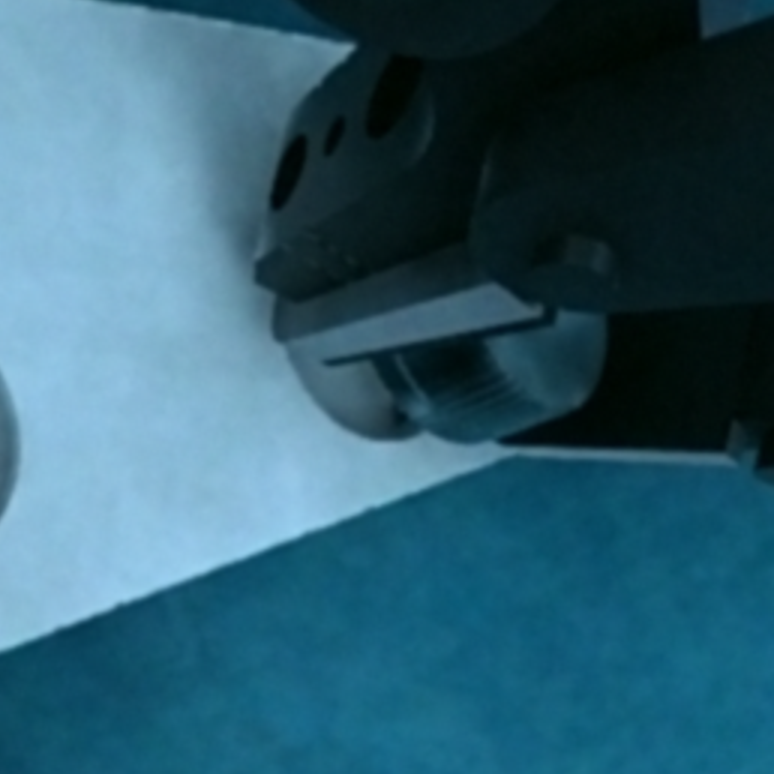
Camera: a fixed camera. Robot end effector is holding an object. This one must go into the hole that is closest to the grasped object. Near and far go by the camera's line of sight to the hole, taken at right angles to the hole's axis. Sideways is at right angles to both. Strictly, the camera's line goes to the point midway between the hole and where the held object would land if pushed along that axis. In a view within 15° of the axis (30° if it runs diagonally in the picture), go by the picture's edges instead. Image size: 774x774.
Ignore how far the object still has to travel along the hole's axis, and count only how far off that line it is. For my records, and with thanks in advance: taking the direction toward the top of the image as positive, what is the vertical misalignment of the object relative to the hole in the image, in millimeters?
-2.9 mm
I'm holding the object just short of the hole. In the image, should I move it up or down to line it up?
up
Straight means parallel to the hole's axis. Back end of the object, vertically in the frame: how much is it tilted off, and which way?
11°, up
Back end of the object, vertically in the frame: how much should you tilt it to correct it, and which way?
11°, down
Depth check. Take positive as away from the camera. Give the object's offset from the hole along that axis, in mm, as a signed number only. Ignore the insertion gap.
+4.8
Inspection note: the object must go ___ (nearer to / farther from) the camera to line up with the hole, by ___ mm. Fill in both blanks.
Nearer to, 4.8 mm
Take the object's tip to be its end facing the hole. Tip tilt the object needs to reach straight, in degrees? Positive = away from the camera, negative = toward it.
+9°
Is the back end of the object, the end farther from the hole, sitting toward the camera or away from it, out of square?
Away from it
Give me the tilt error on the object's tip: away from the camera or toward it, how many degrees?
Toward the camera, 9°
